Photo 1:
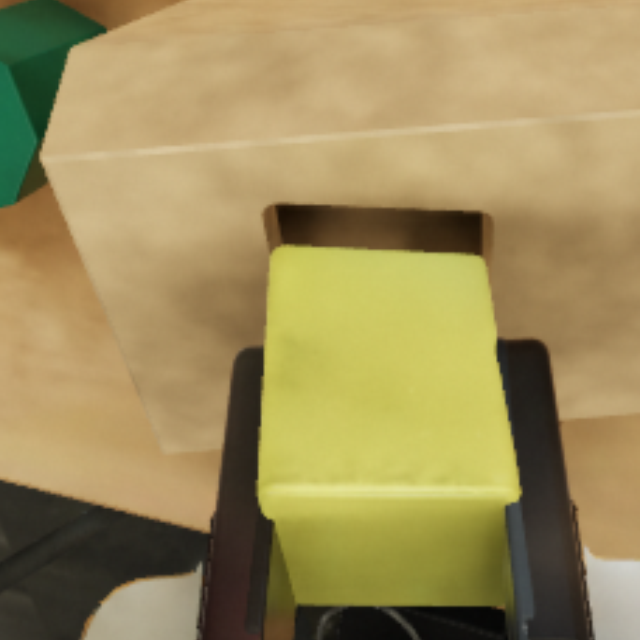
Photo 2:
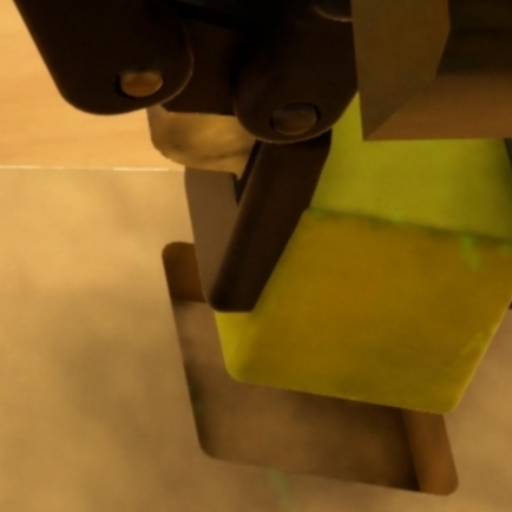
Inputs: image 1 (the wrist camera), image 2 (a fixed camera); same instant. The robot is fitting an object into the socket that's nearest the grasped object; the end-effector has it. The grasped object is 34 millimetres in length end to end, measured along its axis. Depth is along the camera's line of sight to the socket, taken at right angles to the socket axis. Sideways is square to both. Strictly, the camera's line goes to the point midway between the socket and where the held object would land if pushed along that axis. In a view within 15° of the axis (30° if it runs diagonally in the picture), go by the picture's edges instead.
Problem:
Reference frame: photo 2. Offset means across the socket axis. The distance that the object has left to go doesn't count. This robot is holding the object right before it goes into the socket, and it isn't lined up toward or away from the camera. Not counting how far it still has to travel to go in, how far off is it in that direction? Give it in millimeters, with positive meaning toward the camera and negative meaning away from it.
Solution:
-2.8 mm

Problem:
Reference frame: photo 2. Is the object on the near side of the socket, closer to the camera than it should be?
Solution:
No

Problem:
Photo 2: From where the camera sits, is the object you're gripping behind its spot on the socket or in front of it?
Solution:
Behind

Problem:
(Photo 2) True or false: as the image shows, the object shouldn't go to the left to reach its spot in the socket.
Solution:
True

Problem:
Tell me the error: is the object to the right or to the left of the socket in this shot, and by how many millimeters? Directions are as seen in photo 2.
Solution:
To the left, 2.0 millimeters

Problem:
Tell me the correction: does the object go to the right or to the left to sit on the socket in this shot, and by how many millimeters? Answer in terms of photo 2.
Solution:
To the right, 2.0 millimeters
